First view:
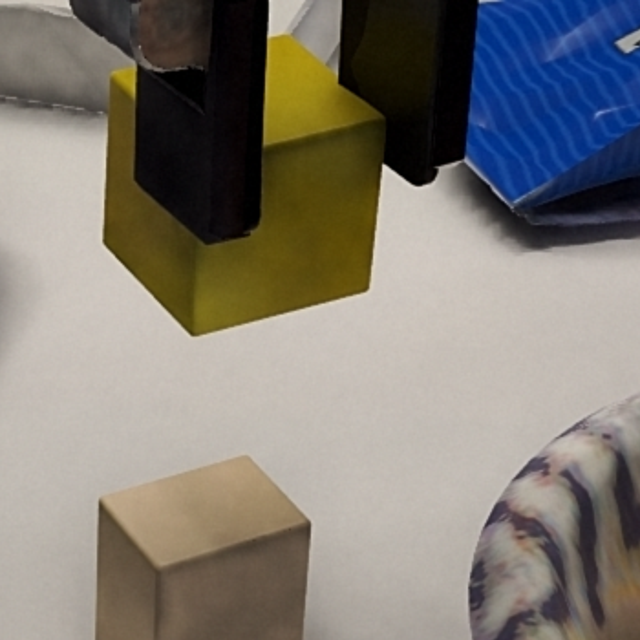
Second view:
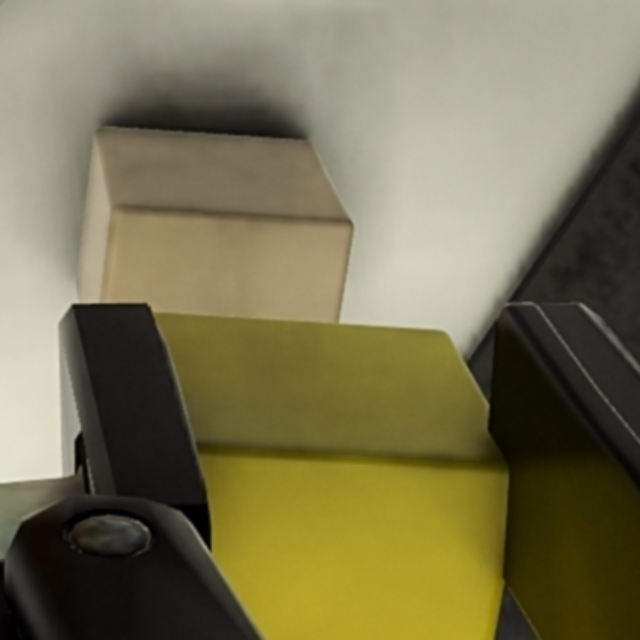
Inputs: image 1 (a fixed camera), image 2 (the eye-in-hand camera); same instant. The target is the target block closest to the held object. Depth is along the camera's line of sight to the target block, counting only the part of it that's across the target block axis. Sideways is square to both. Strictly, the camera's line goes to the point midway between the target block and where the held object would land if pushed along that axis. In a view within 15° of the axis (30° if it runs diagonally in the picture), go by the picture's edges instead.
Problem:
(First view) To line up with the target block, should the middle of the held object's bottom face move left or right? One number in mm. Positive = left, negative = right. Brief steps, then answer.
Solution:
Leading end at [234, 269], target block at [204, 507]
Gap along the axis ≈ 42.8 mm
Pushed straight on, it lands at [230, 509]
Its miss has a component of 25.5 px right
Scale that way ≈ 6.47 px/mm
Offset = 25.5 / 6.47 = 3.9 mm
Answer: +3.9
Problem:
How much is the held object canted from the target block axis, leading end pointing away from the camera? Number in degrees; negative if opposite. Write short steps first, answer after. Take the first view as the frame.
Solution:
If it were straight, the held object would be seen about 60° from end-on
It's seen about 59° from end-on
Its tail end leans 60 - 59 = 1° closer to the camera, so its leading end points farther from the camera
Answer: +1
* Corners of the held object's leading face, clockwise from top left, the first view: [99, 245], [274, 202], [373, 293], [191, 341]
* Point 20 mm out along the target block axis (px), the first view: [206, 398]
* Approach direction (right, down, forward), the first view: [-0.01, 0.81, 0.59]
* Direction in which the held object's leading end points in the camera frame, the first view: [-0.03, 0.80, 0.60]
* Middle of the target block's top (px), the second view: [222, 307]
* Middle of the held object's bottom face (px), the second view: [263, 464]
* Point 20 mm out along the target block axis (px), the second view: [253, 383]
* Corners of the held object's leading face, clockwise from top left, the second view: [118, 305], [449, 327], [401, 615], [85, 597]
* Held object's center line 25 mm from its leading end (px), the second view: [317, 601]
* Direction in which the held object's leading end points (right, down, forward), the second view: [-0.02, -0.31, 0.95]
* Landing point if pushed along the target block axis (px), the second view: [194, 286]
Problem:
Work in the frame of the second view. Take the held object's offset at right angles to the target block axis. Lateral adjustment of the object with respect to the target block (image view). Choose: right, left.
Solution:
Right
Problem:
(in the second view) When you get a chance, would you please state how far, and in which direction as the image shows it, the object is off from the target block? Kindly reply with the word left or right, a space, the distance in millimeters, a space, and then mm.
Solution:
left 1.9 mm
